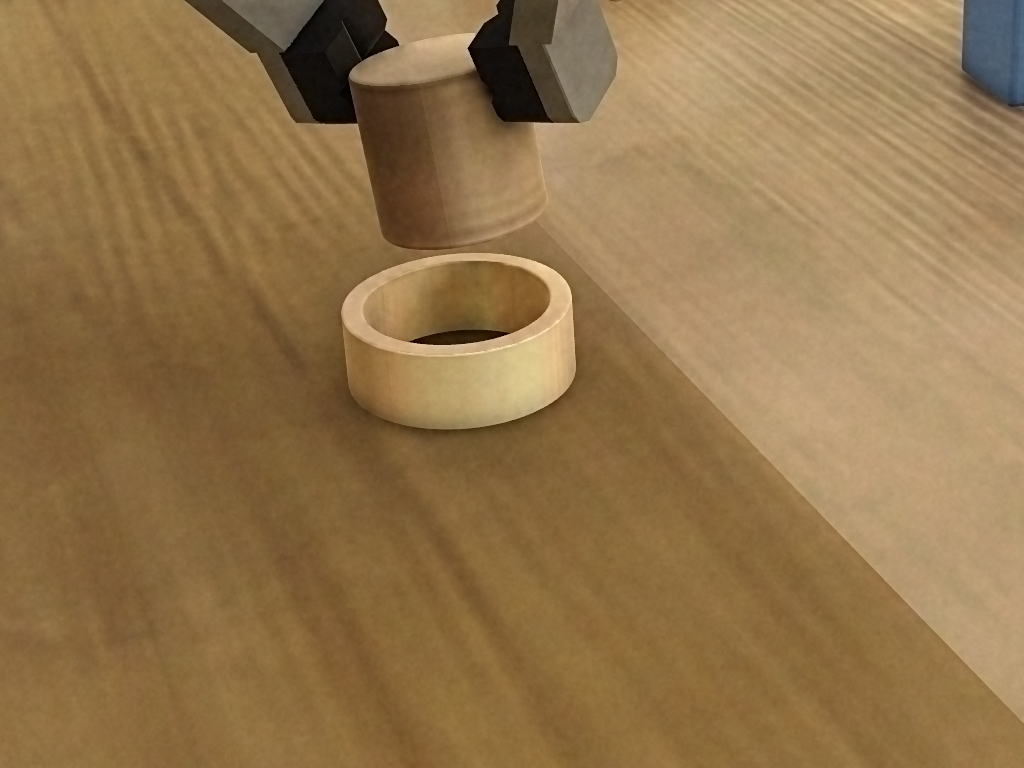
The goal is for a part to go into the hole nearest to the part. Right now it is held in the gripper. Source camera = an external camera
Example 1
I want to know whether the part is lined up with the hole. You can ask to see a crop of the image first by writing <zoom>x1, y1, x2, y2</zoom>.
<zoom>210, 0, 650, 440</zoom>
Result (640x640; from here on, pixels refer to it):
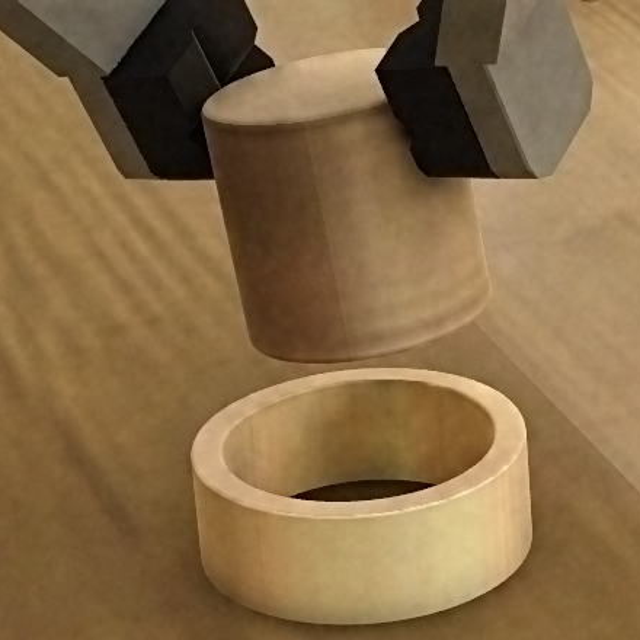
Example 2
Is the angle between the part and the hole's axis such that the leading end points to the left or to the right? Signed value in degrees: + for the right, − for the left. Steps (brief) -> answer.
Leading end at (371, 320)
20 mm back along its center line: (339, 158)
If it were straight, that would be at (359, 160)
The difference has a component of 19.3 px to the left
At about 8.68 px/mm, that's 19.3 / 8.68 = 2.2 mm
Its tail end leans asin(2.2 / 20) = 6° that way, so its leading end points to the right
Answer: 6
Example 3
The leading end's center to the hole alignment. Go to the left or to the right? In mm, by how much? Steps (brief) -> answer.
Leading end at (371, 320), hole at (358, 438)
Gap along the axis ≈ 13.8 mm
Pushed straight in, it lands at (379, 424)
Its miss has a component of 21.7 px to the right
Scale that way ≈ 8.32 px/mm
Offset = 21.7 / 8.32 = 2.6 mm
Answer: 2.6 mm left
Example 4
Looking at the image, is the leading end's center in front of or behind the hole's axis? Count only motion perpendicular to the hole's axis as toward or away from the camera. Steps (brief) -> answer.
Leading end at (371, 320), hole at (358, 438)
Gap along the axis ≈ 13.8 mm
Pushed straight in, it lands at (379, 424)
Its miss has a component of 12.1 px away from the viewer
Scale that way ≈ 3.65 px/mm
Offset = 12.1 / 3.65 = 3.3 mm
Answer: behind
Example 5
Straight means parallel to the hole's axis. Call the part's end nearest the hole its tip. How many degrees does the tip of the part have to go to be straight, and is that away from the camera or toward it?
5°, away from the camera
